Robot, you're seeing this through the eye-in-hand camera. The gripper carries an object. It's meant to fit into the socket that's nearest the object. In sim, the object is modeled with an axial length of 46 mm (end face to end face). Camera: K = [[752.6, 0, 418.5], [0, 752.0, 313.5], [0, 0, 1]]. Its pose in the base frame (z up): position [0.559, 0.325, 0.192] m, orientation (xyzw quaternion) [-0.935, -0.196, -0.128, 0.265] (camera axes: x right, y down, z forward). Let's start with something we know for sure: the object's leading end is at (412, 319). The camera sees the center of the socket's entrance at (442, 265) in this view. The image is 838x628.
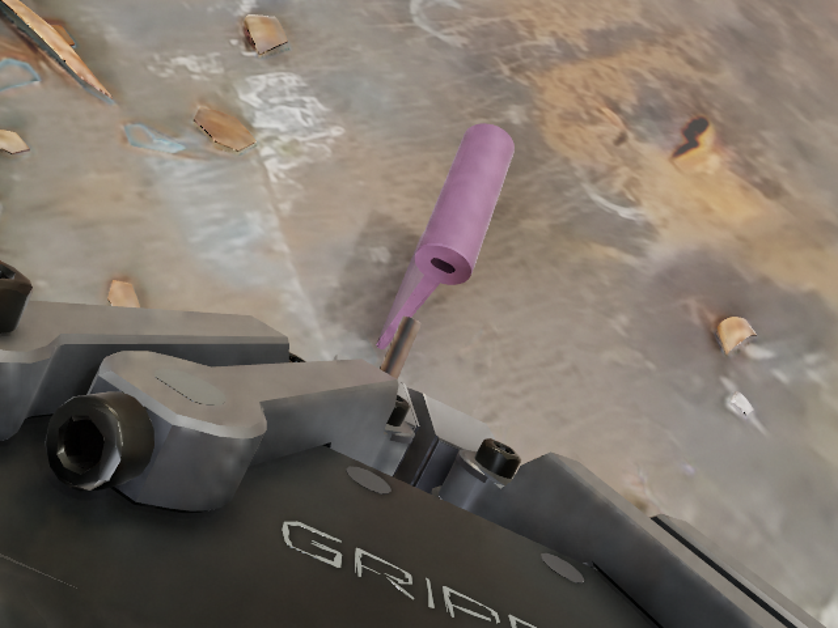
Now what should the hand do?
Tilt the object's back end 12.1° nearer to the camera, pivoting on its leading end. Move the object 2 mm to the right and 5 mm further from the camera. Then guide it straight in.
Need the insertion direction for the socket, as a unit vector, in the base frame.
[0.00, 1.00, 0.00]
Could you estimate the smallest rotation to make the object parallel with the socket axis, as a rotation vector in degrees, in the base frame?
[-12, 0, -1]
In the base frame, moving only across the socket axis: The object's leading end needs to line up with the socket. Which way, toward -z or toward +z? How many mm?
-z, 4 mm
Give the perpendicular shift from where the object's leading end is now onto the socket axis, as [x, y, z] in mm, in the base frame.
[2.9, 0.0, -4.2]
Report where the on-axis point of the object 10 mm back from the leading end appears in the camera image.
(395, 359)
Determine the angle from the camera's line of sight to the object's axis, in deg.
69.6°
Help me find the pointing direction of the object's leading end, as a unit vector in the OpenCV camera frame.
[0.36, -0.86, 0.36]
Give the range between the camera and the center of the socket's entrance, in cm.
18.2 cm
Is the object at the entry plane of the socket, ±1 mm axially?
no
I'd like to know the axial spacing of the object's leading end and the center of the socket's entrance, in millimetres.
20 mm
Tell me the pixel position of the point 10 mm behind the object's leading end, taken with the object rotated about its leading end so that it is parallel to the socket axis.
(397, 356)
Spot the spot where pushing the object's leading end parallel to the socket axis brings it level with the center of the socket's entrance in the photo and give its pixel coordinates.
(438, 251)
